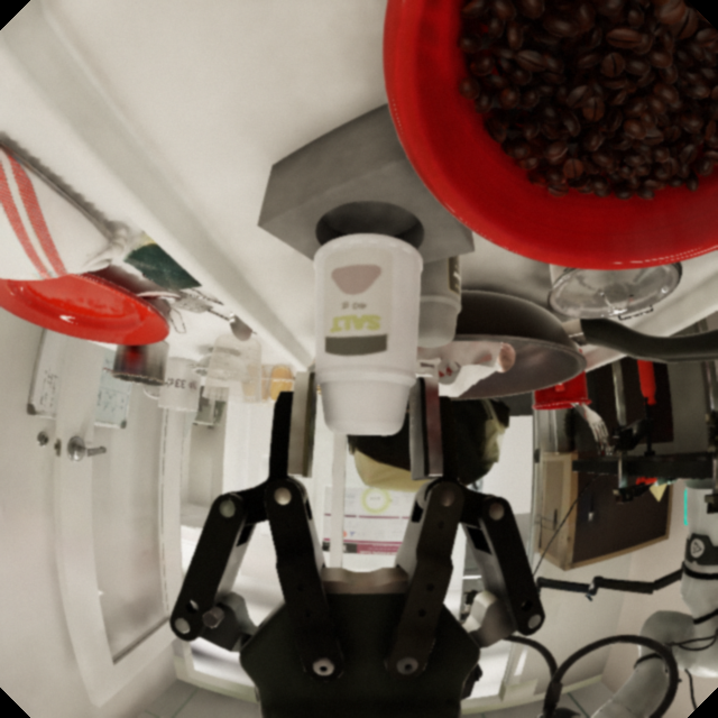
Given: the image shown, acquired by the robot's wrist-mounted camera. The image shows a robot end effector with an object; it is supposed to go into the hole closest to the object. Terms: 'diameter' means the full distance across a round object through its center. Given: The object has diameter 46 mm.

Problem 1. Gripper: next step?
It's lined up and straight, so guide it straight in.

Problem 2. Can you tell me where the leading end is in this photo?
[368, 263]

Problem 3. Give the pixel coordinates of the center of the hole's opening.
[369, 236]

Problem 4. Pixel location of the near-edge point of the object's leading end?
[369, 232]

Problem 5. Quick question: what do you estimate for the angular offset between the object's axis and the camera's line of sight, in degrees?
60 degrees

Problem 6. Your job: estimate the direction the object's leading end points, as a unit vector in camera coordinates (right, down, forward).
[0.03, -0.97, 0.23]

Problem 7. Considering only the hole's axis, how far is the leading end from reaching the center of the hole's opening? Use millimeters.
15 mm

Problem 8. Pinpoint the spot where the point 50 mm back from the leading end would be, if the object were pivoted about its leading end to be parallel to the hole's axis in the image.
[364, 379]

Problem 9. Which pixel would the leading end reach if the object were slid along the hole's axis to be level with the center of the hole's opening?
[369, 235]

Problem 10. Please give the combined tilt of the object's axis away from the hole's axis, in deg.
1 degree
